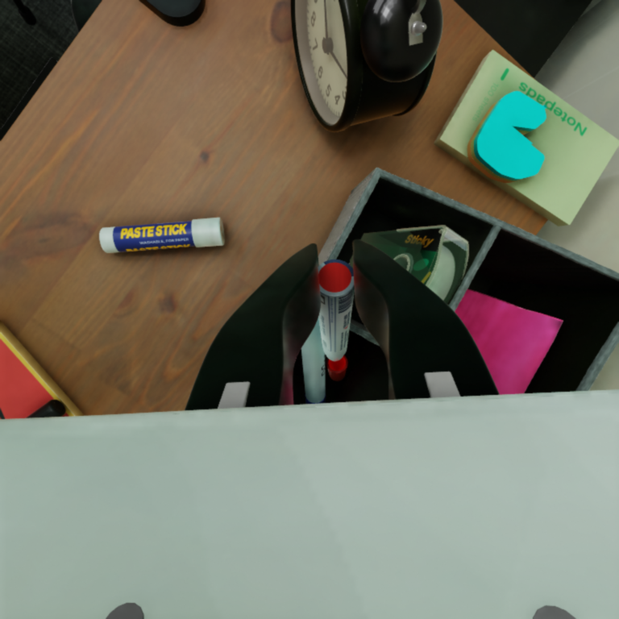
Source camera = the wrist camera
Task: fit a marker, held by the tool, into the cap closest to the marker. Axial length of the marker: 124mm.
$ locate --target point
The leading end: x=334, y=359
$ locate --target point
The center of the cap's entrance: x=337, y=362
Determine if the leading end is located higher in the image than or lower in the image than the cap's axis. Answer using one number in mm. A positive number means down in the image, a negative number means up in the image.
-0.4
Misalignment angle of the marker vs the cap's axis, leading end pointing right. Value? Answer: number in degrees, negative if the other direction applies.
-0.4
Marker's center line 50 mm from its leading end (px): x=334, y=336
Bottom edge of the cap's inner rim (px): x=337, y=371
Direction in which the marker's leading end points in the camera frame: [0.06, 0.38, 0.92]
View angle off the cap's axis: 14.3°
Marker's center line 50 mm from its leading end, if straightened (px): x=334, y=337
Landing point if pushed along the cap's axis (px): x=334, y=362
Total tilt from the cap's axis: 0.5°
